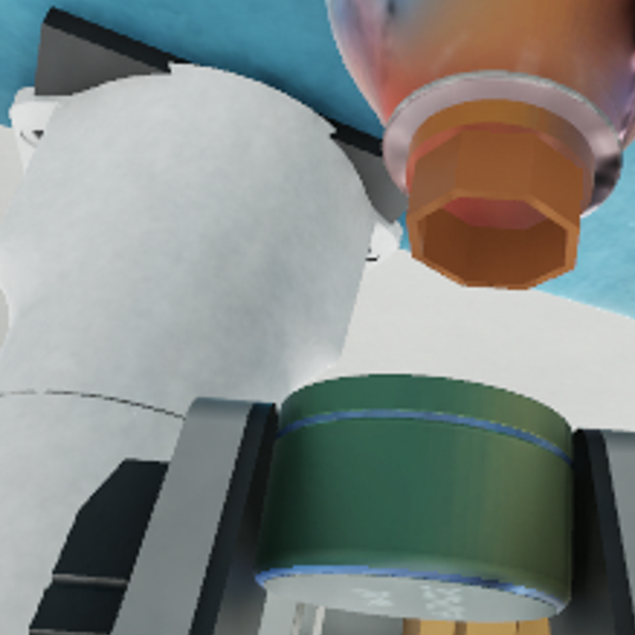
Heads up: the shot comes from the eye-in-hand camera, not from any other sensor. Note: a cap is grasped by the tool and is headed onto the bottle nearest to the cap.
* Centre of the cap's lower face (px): (426, 427)
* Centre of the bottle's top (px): (491, 244)
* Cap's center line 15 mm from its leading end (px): (410, 593)
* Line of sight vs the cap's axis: 72°
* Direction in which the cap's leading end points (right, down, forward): [0.08, -0.85, 0.52]
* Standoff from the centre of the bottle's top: 29.3 mm
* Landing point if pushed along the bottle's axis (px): (457, 192)
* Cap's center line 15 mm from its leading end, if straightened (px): (405, 590)
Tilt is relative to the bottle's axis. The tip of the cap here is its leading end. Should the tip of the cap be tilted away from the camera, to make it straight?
Yes
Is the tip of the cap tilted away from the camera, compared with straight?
No
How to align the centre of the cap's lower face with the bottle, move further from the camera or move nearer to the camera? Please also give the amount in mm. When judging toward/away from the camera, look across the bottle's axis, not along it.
Further, 9.9 mm
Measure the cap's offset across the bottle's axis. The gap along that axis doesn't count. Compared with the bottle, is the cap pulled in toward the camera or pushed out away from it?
Pulled in
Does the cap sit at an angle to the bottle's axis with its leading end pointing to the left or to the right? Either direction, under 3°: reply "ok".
ok
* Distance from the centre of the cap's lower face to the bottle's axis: 11.1 mm
